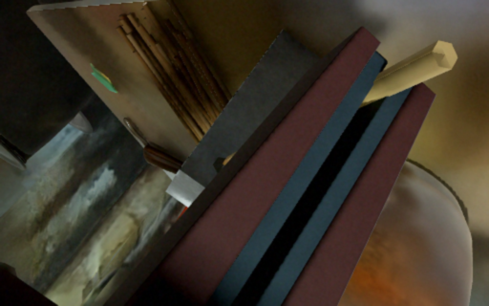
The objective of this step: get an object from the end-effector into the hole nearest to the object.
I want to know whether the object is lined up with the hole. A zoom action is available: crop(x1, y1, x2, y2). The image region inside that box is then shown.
crop(170, 110, 270, 210)
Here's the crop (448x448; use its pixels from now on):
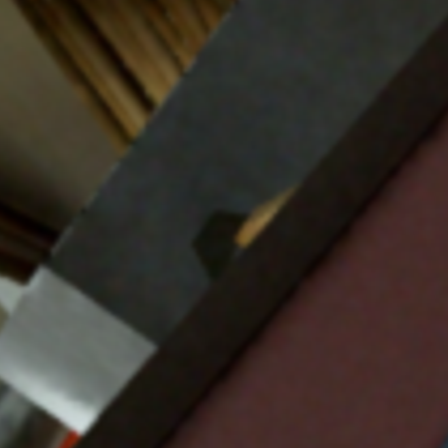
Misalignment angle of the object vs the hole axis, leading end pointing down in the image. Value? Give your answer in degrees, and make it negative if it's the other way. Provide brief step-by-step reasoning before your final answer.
Leading end at (242, 239)
10 mm back along its center line: (266, 227)
If it were straight, that would be at (268, 214)
The difference has a component of 13.7 px down in the image
At about 10.1 px/mm, that's 13.7 / 10.1 = 1.4 mm
Its back end leans asin(1.4 / 10) = 8° that way, so its leading end points up in the image
So: -8
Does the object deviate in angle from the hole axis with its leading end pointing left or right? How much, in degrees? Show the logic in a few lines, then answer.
Leading end at (242, 239)
10 mm back along its center line: (266, 227)
If it were straight, that would be at (268, 214)
The difference has a component of 1.6 px left
At about 10.15 px/mm, that's 1.6 / 10.15 = 0.2 mm
Its back end leans asin(0.2 / 10) = 1° that way, so its leading end points right
So: right, 1°
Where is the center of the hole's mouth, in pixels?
(237, 251)
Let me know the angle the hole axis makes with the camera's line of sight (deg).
20°
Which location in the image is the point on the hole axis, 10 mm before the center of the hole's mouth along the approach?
(261, 227)
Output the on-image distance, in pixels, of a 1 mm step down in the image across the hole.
9.3
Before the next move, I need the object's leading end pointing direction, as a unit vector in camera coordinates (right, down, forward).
[-0.27, 0.13, 0.95]
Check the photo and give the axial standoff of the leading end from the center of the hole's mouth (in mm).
5.4 mm
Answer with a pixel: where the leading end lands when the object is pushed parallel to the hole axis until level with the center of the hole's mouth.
(230, 251)
